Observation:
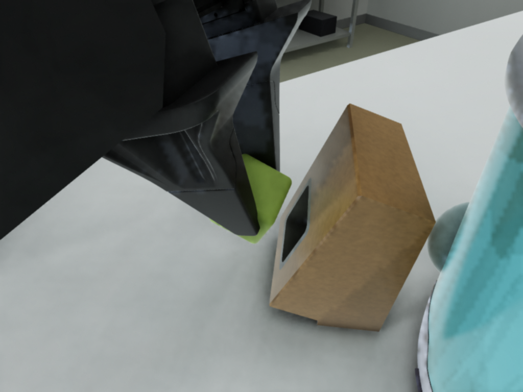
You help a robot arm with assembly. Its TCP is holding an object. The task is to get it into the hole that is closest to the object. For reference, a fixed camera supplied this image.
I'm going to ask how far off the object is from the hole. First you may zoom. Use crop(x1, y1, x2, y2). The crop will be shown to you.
crop(230, 170, 360, 300)
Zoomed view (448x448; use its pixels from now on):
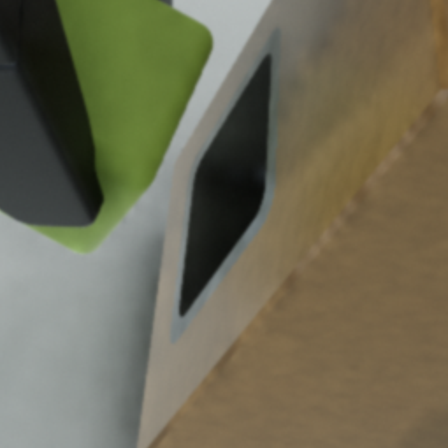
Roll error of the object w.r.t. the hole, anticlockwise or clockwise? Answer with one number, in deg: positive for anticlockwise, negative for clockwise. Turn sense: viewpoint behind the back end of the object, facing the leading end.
-13
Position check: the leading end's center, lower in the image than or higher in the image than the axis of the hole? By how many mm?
1.4 mm higher
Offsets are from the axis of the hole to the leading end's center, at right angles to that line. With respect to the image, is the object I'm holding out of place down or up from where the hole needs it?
up
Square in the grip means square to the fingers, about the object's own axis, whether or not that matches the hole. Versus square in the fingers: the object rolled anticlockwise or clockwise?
Clockwise
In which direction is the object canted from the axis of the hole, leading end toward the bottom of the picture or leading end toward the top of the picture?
Down
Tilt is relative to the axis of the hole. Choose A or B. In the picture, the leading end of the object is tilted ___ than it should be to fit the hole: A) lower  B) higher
A
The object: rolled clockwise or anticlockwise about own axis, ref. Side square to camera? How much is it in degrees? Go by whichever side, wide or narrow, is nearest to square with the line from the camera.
32° anticlockwise
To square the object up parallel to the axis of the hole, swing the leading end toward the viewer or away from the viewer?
Away
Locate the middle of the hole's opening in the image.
(224, 184)
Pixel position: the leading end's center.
(155, 150)
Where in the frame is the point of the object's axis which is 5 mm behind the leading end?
(122, 132)
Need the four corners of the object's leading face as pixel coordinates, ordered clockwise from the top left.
(224, 29), (152, 189), (90, 264), (157, 119)
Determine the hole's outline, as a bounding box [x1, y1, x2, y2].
[177, 44, 272, 325]
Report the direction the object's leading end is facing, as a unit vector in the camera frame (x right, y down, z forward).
[0.88, 0.48, 0.04]
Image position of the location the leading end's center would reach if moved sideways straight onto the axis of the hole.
(154, 160)
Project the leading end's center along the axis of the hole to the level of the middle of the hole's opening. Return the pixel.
(225, 173)
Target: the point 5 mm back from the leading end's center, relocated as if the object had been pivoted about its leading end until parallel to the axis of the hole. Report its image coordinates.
(120, 138)
